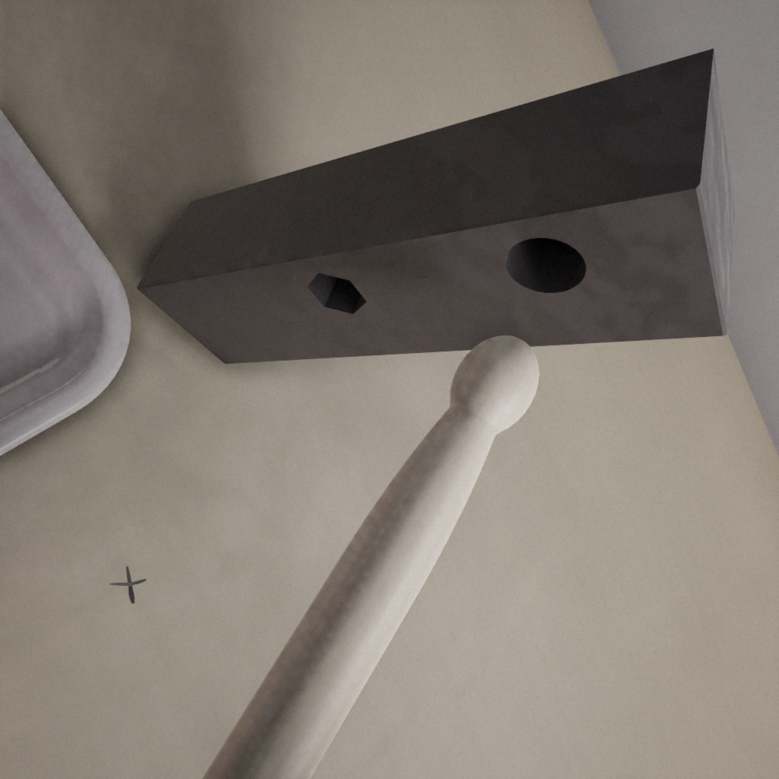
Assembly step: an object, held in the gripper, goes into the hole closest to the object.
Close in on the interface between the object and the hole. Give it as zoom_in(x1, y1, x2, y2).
zoom_in(270, 110, 720, 560)
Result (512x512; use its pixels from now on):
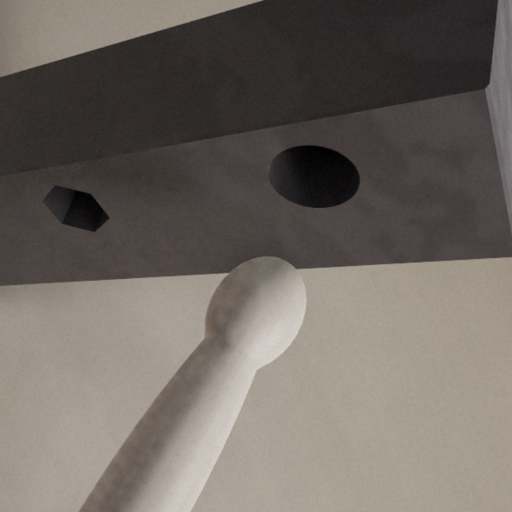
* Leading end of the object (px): [285, 263]
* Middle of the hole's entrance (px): [312, 178]
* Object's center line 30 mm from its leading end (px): [190, 420]
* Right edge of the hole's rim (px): [358, 187]
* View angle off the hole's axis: 49°
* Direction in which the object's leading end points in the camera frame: [0.53, -0.82, 0.22]
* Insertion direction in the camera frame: [0.30, -0.84, 0.45]
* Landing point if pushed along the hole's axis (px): [304, 186]
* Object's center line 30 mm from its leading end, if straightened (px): [242, 432]

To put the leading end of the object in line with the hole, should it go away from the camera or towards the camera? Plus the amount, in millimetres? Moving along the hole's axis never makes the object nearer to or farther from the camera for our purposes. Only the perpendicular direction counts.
Towards, 2.5 mm

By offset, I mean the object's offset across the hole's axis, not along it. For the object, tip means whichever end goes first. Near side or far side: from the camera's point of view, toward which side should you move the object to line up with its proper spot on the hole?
Near side

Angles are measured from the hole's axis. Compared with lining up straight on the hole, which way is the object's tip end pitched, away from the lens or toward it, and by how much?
Toward the lens, 11°

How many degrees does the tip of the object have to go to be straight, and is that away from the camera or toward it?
11°, away from the camera

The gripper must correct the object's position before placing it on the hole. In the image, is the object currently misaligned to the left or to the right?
To the left

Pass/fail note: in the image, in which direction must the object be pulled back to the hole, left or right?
Right

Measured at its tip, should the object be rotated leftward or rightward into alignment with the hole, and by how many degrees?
Leftward, 16°

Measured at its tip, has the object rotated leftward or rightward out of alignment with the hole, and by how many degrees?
Rightward, 16°
